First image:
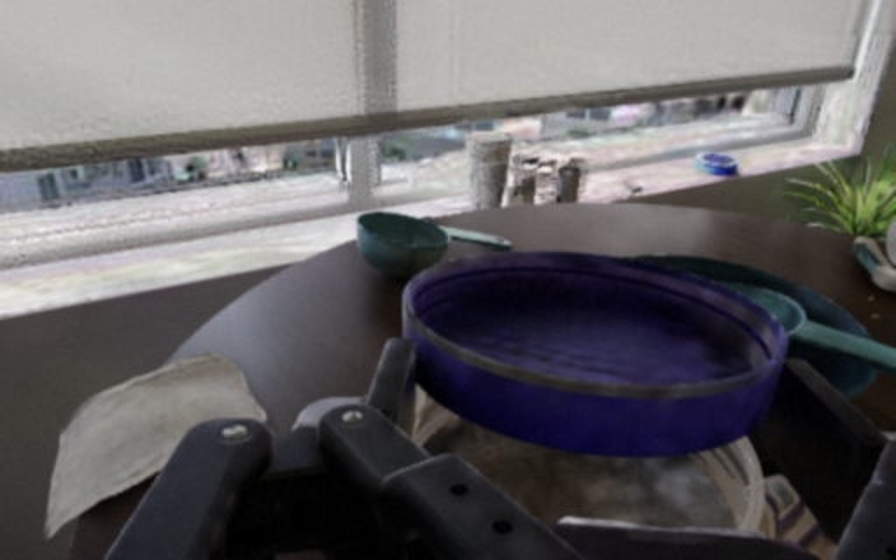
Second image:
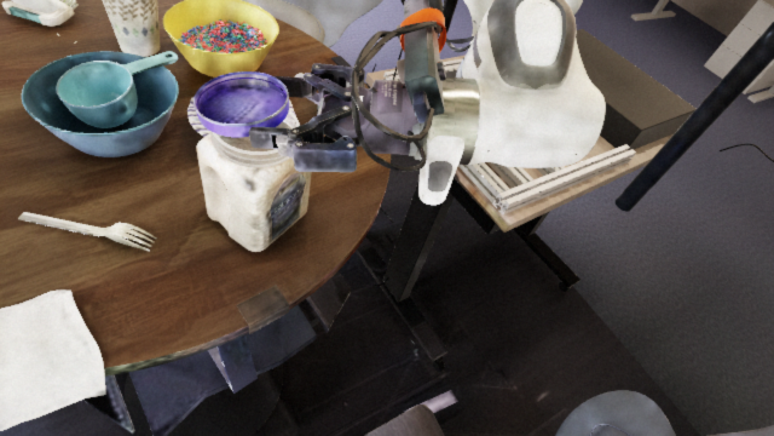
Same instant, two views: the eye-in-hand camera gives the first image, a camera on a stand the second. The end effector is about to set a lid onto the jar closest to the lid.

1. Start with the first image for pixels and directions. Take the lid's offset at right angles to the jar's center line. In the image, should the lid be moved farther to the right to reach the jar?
Yes
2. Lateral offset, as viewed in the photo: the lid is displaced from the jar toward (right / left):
Left
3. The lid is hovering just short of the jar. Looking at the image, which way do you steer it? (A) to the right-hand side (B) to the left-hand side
A
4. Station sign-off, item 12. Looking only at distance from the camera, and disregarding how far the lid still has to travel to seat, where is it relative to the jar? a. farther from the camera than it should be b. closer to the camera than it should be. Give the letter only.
a
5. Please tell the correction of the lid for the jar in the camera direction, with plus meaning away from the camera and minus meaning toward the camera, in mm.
-12 mm
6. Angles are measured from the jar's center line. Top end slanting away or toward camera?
away
